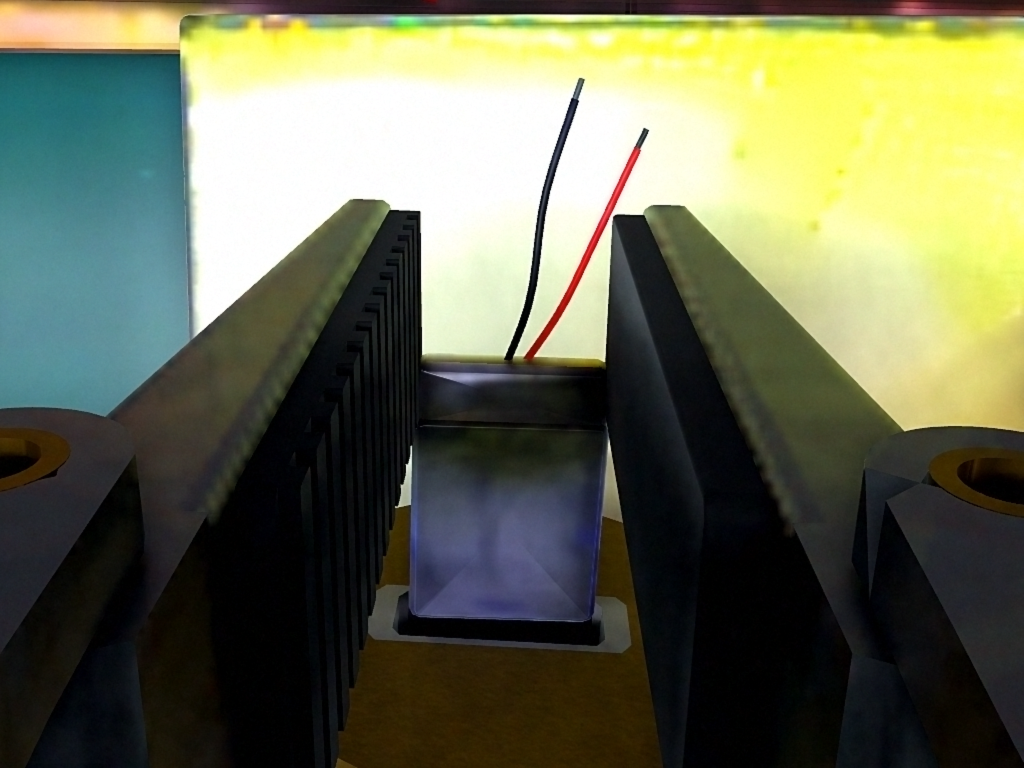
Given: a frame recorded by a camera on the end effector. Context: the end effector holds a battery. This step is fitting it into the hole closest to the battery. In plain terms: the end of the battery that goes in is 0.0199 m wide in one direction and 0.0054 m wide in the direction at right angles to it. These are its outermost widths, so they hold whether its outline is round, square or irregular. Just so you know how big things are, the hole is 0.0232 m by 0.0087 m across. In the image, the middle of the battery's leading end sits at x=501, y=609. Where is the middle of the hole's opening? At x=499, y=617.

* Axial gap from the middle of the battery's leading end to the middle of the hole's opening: 2.0 mm
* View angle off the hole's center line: 56°
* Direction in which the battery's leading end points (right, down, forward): [-0.05, 0.93, 0.35]

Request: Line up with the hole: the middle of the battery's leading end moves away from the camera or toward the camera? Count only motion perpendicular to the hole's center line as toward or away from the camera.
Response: Away

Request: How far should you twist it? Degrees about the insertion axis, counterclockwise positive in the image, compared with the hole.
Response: -2

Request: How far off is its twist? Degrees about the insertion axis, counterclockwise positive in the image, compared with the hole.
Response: +2

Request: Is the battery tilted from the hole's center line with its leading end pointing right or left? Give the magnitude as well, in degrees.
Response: 0°
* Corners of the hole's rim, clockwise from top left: x=400, y=590, x=601, y=601, x=605, y=646, x=390, y=634
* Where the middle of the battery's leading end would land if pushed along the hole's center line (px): x=500, y=625
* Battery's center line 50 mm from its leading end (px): x=524, y=150

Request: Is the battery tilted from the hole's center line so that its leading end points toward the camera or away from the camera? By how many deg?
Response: Toward, 1°

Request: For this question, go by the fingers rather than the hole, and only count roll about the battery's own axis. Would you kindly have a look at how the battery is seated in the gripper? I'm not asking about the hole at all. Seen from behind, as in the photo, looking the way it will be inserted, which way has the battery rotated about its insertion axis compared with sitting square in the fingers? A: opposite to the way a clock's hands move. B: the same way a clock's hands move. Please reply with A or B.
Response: A

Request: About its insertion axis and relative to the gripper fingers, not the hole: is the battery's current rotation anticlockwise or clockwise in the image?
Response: anticlockwise
